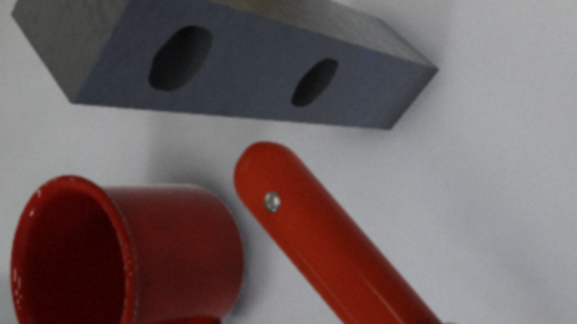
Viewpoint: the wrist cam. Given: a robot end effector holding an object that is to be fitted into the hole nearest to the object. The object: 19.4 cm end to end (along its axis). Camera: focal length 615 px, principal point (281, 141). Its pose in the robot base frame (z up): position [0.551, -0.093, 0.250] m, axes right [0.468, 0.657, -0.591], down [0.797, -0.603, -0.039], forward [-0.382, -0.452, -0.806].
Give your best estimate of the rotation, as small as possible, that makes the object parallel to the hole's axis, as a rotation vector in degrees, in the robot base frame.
[0, 0, -1]

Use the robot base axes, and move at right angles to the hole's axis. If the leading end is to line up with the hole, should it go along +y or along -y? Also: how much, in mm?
+y, 8 mm

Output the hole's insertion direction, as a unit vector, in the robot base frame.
[-0.98, -0.19, 0.00]

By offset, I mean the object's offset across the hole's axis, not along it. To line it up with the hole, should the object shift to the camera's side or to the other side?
the camera's side

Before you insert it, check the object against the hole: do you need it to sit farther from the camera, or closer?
Closer
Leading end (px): (246, 152)
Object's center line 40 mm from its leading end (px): (349, 271)
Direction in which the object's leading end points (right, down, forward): [-0.60, -0.65, 0.47]
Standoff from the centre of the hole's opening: 26 mm
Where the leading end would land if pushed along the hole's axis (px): (192, 87)
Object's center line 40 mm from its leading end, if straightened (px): (347, 273)
